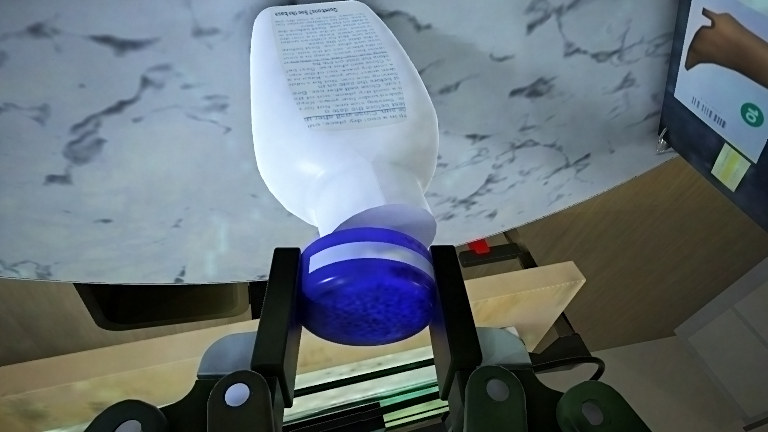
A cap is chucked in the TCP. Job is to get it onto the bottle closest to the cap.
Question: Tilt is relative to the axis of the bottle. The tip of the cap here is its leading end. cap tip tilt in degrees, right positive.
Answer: 12
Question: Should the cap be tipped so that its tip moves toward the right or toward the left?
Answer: Its tip should move toward the left.
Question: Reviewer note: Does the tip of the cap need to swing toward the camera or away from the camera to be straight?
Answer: The tip needs to swing 4° toward the camera.
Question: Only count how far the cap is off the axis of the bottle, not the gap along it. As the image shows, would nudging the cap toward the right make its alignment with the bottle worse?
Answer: No
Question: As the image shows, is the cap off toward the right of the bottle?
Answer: No
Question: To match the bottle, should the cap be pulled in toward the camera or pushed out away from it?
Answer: Pushed out
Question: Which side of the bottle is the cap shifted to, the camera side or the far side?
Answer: The camera side, 1.5 mm.
